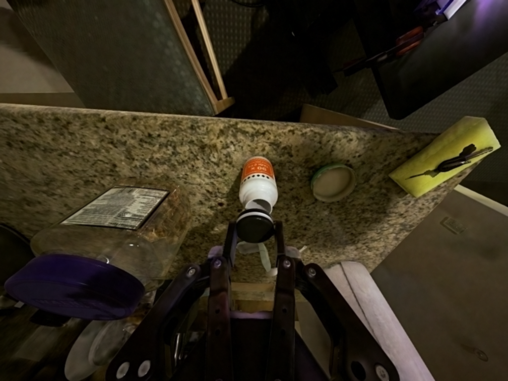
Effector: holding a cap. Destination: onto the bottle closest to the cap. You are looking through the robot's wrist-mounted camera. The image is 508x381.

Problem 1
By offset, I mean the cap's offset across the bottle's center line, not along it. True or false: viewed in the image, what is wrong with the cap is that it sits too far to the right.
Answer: False
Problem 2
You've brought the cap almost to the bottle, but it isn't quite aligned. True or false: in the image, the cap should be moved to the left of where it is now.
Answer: False
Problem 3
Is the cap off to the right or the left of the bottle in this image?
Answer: The left
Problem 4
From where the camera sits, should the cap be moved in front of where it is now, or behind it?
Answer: in front
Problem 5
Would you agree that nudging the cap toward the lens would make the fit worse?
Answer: No
